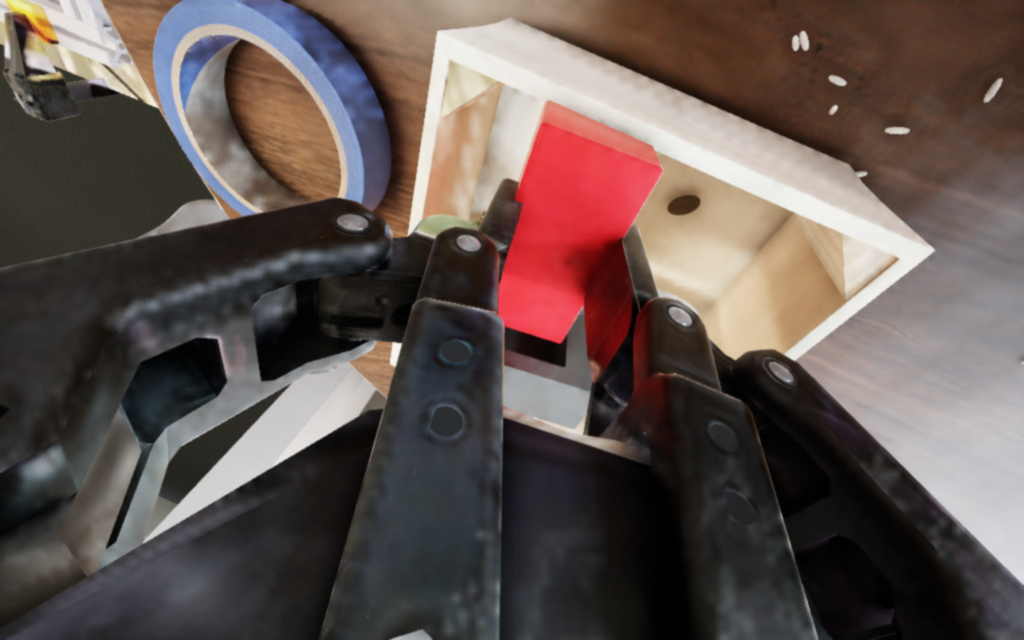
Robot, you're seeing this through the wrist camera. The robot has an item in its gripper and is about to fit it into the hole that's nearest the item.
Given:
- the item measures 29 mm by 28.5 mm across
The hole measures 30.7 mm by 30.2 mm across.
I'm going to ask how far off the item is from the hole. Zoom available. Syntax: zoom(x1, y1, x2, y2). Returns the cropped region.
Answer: zoom(310, 20, 740, 450)
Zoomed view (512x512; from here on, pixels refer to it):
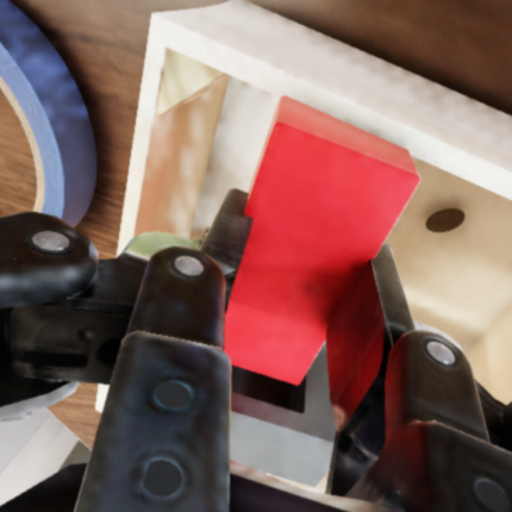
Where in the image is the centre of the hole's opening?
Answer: (256,358)
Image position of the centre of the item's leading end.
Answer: (253,337)
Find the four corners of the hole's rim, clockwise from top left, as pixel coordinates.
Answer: (214,311), (308,341), (304,414), (193,379)
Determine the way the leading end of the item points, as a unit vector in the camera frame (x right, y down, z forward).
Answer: [-0.30, 0.68, 0.66]
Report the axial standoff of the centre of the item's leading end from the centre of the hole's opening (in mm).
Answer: 4 mm
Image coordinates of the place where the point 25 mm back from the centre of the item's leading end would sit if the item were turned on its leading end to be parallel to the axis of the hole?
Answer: (283,265)
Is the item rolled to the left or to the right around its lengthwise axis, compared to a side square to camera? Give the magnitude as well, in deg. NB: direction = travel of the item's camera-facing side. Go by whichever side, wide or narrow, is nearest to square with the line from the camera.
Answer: right, 9.7 degrees
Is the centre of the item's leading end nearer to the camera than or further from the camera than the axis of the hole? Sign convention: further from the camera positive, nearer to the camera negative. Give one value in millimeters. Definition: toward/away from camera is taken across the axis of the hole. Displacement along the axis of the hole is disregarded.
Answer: +4
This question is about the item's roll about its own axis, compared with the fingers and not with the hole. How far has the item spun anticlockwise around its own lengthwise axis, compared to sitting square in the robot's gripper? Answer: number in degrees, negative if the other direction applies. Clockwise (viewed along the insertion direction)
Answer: +1.5
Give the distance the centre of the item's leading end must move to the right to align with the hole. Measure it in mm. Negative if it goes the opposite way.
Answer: +3
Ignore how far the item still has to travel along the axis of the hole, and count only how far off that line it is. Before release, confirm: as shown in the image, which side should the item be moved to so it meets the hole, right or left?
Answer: Right
